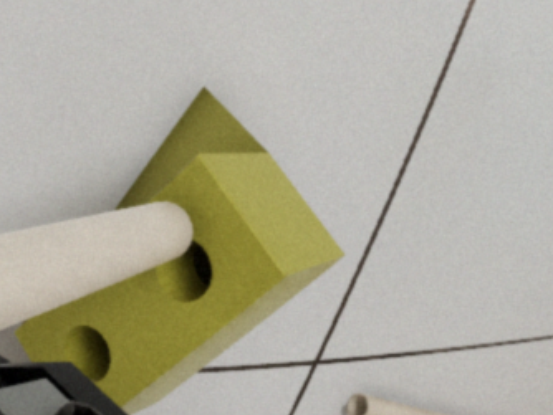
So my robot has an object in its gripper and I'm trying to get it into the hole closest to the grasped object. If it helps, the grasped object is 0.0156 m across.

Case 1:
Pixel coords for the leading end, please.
[164, 230]
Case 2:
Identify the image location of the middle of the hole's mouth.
[183, 270]
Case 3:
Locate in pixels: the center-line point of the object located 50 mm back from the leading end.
[80, 256]
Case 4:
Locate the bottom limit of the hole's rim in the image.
[190, 302]
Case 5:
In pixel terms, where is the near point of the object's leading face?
[192, 224]
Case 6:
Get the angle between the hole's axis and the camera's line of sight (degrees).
32.5°
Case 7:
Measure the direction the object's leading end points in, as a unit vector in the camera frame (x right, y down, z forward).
[0.26, -0.02, 0.96]
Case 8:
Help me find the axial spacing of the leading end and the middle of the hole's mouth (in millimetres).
4.5 mm
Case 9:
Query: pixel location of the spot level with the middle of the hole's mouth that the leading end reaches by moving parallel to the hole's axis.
[173, 229]
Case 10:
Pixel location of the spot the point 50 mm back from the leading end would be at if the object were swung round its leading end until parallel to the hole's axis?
[38, 250]
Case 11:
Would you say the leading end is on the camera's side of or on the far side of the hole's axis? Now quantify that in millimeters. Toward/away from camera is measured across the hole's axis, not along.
Far side, 0.4 mm
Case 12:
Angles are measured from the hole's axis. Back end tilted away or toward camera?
toward
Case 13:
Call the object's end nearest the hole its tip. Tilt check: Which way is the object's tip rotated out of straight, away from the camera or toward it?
The tip is rotated 11.7° away from the camera.
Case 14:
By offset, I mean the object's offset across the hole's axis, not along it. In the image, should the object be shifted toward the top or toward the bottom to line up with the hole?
Toward the bottom
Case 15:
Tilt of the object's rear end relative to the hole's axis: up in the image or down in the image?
Down
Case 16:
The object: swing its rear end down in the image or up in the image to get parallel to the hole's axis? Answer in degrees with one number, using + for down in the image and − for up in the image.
-3.6
